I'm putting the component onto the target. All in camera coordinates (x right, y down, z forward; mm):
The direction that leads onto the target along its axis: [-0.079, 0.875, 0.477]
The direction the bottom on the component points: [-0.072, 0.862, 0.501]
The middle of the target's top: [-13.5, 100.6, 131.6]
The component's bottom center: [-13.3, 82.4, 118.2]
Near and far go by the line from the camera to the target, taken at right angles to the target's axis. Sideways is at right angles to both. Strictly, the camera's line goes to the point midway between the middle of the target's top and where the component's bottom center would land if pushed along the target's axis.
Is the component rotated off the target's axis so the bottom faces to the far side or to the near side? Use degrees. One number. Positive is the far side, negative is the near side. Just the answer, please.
2

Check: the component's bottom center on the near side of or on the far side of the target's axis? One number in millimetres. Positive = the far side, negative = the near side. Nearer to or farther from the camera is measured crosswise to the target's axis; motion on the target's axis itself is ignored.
-3

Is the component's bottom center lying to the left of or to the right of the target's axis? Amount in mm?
Left, 2 mm

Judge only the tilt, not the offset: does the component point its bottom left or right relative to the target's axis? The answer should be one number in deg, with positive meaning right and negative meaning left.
0
